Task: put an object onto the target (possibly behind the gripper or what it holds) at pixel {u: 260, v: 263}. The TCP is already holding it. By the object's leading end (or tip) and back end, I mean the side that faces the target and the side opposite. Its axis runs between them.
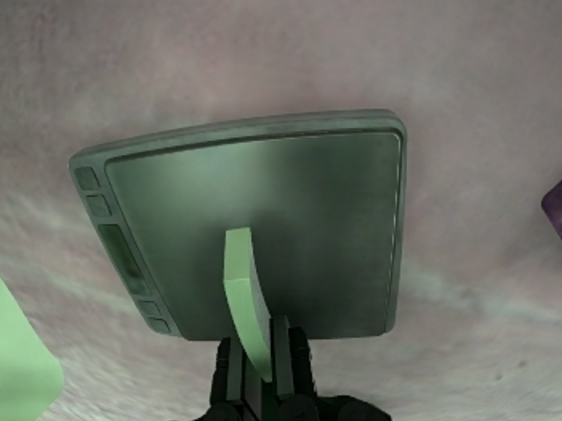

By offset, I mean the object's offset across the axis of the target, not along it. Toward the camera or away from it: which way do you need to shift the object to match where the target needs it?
Toward
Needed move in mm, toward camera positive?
9.2 mm
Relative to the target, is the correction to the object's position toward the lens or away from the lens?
Toward the lens
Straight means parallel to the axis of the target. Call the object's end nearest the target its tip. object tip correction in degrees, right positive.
10
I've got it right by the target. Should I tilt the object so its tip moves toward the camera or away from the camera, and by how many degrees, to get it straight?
Tip away from the camera, 8°
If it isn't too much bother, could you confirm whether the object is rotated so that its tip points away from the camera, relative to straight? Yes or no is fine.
No
